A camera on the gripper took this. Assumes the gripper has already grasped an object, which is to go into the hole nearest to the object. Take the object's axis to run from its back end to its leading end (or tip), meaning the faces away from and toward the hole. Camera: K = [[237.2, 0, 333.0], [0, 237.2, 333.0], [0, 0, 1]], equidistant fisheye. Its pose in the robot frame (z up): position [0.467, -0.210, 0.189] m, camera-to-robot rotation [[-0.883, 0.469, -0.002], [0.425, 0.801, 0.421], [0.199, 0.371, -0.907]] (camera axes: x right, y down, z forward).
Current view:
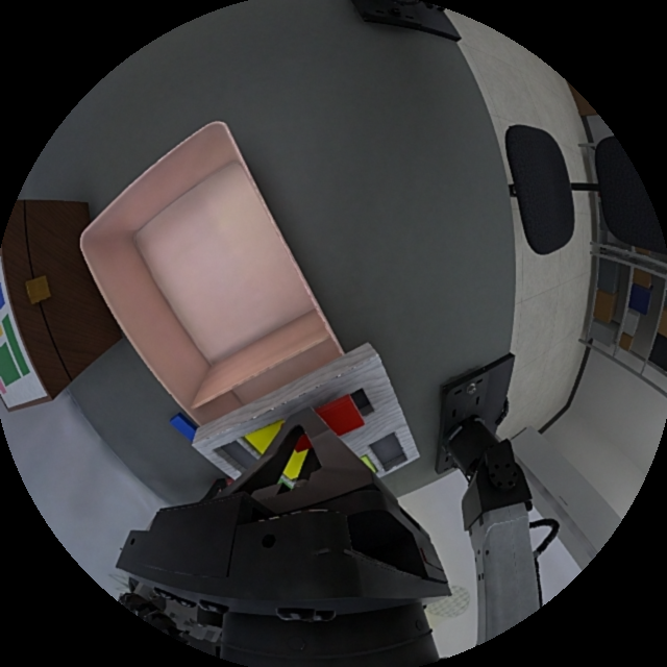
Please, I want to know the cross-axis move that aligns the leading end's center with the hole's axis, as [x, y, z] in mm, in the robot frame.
[-6.4, 6.8, 0.0]

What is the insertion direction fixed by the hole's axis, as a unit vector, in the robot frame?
[0.00, 0.00, -1.00]

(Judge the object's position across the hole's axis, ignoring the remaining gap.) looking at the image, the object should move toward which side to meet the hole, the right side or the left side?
the right side

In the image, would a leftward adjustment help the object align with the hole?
No

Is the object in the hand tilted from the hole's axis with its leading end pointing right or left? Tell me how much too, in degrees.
6 degrees right

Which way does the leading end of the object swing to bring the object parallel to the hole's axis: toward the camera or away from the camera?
Toward

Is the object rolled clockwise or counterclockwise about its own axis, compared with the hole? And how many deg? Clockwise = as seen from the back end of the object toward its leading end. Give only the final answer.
1 degree counterclockwise

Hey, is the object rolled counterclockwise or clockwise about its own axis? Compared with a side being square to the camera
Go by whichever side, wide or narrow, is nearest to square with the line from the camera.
Counterclockwise

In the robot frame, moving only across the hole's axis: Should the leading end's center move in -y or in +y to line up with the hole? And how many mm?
7 mm +y

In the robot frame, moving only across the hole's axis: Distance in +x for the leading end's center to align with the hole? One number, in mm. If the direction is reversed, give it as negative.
-6

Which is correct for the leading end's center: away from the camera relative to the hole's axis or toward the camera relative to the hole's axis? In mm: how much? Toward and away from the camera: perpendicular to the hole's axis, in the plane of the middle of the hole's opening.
5 mm toward
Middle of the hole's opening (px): (335, 417)
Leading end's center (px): (321, 421)
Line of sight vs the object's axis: 36 degrees
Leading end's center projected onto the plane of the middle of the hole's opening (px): (320, 415)
